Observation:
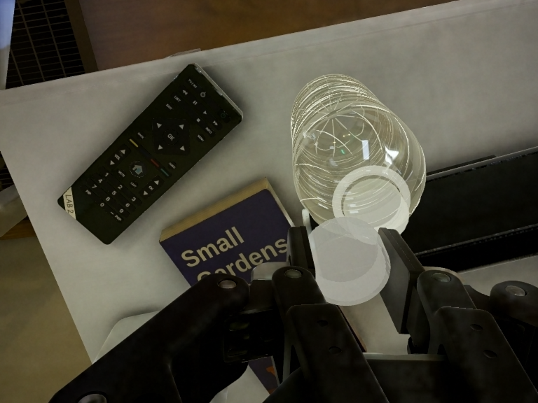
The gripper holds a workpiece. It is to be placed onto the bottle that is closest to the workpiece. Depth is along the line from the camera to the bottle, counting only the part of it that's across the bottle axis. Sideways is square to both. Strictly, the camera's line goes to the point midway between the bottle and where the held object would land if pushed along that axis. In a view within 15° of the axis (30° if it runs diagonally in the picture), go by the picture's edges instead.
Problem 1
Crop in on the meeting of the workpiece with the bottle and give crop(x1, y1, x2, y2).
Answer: crop(230, 120, 480, 370)
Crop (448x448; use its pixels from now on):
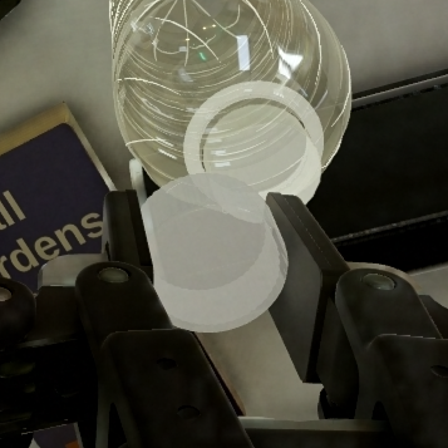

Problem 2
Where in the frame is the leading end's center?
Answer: (202, 236)

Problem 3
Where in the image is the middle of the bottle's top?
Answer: (265, 174)

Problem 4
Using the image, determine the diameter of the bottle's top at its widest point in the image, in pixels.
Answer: 115

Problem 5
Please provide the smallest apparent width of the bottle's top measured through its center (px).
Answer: 100

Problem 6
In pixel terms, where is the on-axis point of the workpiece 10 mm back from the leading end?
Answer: (210, 262)

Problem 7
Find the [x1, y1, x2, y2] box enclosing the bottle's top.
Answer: [209, 122, 321, 223]

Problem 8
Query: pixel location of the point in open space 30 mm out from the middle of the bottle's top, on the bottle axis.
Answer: (296, 244)

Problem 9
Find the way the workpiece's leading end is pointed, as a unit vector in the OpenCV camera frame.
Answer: [0.00, -0.40, 0.92]

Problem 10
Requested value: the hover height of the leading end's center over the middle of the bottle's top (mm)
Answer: 13.6

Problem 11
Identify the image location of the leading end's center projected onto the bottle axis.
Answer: (277, 203)

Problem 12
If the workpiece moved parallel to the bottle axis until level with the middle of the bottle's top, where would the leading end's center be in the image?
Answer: (195, 206)

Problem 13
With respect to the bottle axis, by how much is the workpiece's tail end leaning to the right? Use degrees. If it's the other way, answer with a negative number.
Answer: 2

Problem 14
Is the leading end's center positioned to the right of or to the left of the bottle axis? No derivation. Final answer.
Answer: Left

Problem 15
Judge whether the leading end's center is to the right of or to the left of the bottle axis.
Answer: Left

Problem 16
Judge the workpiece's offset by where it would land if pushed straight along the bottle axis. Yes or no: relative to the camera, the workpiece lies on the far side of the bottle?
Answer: Yes

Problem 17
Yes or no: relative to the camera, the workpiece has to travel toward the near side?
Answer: Yes

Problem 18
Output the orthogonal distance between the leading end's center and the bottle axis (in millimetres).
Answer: 16.5

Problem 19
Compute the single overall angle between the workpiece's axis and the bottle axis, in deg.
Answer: 2
